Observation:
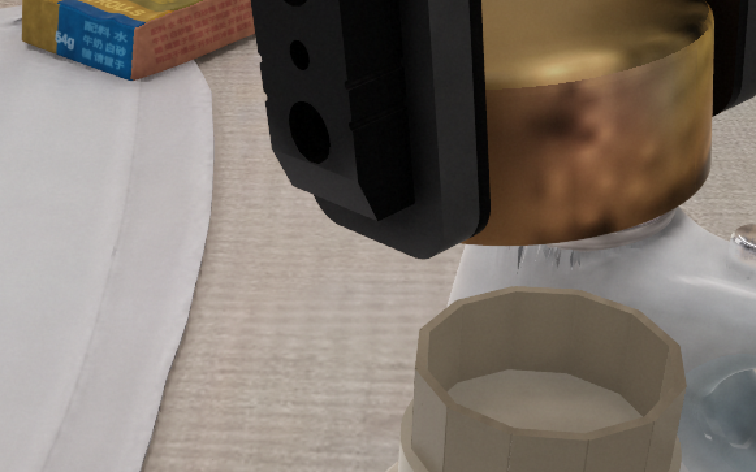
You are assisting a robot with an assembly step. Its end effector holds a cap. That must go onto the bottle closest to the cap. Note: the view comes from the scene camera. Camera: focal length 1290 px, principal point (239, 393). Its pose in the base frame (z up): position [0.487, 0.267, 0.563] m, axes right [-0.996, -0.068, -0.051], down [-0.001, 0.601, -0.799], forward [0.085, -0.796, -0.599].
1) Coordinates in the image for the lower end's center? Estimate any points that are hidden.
(529, 172)
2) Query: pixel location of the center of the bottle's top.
(549, 356)
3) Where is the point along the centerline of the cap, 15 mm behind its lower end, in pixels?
(524, 49)
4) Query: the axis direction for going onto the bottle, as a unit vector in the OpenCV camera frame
[0.05, 0.80, 0.60]
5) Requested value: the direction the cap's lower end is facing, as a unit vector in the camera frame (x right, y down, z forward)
[0.15, 0.85, 0.51]
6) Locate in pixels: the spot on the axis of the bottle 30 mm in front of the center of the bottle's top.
(573, 146)
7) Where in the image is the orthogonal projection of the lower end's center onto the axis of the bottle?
(569, 176)
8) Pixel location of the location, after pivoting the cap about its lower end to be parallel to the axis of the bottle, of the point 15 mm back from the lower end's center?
(540, 52)
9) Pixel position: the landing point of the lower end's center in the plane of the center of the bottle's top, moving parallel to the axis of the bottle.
(512, 351)
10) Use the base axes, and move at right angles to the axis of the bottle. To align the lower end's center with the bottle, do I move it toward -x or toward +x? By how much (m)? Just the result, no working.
-x, 0.0045 m
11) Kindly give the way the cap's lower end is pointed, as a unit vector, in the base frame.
[-0.11, 0.09, -0.99]
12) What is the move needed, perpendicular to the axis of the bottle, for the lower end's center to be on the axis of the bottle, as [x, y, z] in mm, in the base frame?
[-4.5, 1.2, 0.0]
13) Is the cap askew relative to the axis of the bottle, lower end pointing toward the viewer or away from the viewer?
toward
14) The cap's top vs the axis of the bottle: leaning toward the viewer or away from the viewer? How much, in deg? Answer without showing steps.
away, 4.1 degrees
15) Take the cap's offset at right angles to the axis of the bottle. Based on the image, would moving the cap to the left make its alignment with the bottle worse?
Yes
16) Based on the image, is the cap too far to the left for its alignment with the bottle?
Yes
